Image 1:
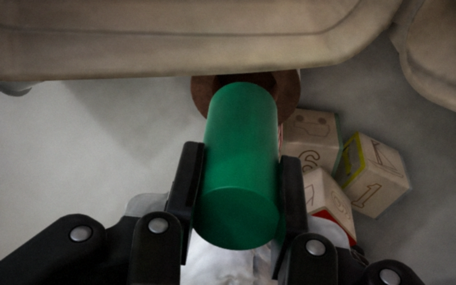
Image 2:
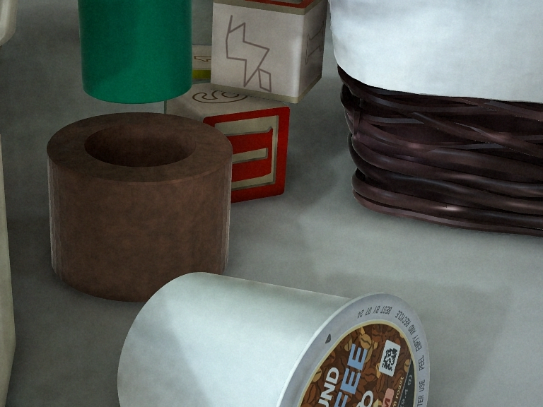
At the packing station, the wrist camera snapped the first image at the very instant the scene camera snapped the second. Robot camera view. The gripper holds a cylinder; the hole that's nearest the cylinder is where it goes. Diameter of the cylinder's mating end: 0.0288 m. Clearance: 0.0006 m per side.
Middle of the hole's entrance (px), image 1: (244, 91)
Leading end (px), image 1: (242, 111)
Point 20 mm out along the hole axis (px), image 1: (241, 118)
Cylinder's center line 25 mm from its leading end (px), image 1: (240, 148)
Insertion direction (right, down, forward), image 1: [0.09, -0.63, 0.77]
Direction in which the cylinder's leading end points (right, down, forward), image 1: [0.07, -0.61, 0.79]
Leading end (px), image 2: (137, 85)
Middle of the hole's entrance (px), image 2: (140, 144)
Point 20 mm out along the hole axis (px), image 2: (140, 72)
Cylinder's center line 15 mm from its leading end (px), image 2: (135, 29)
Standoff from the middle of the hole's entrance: 17 mm
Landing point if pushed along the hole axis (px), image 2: (137, 144)
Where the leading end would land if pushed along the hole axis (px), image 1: (245, 90)
